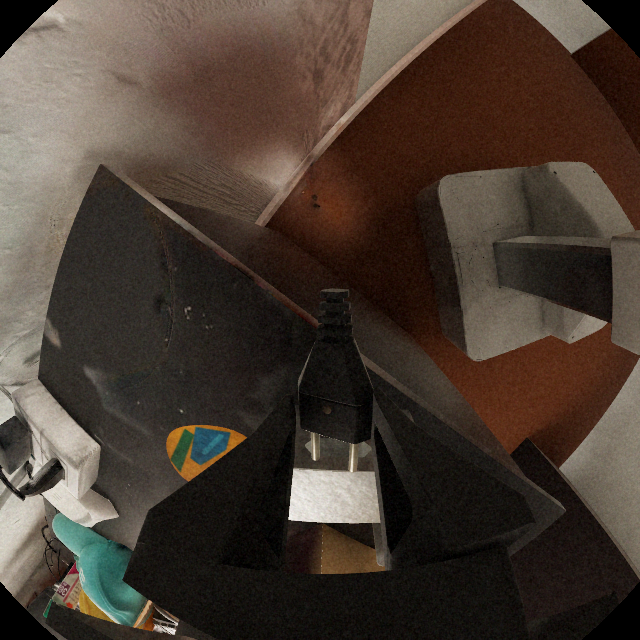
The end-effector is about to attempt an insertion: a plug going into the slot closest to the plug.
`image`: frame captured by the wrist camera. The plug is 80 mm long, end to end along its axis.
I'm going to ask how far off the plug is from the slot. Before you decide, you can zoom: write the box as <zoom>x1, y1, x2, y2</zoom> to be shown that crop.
<zoom>160, 220, 500, 560</zoom>
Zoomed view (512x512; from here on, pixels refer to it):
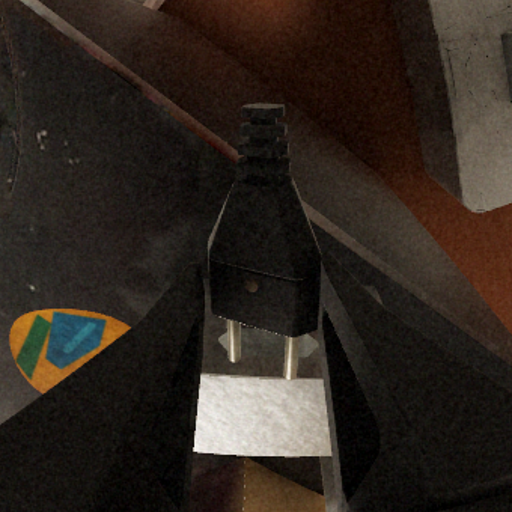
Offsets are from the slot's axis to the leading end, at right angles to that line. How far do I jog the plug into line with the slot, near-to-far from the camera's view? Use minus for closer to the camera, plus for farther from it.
+18.2 mm
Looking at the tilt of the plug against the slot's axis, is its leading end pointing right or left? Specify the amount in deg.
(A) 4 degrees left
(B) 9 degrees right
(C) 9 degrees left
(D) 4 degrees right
D
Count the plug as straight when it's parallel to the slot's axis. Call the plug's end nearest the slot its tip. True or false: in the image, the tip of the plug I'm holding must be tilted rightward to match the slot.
False
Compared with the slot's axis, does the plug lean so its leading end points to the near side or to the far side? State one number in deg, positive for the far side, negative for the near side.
-1
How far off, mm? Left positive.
1.2 mm
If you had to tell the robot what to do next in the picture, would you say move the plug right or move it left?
I'd say move it right.
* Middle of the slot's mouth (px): x=268, y=342
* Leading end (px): x=261, y=370
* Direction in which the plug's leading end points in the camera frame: [0.01, 0.97, 0.22]
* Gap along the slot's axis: 3.4 mm
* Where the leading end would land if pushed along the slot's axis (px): x=260, y=377
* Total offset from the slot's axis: 18.2 mm
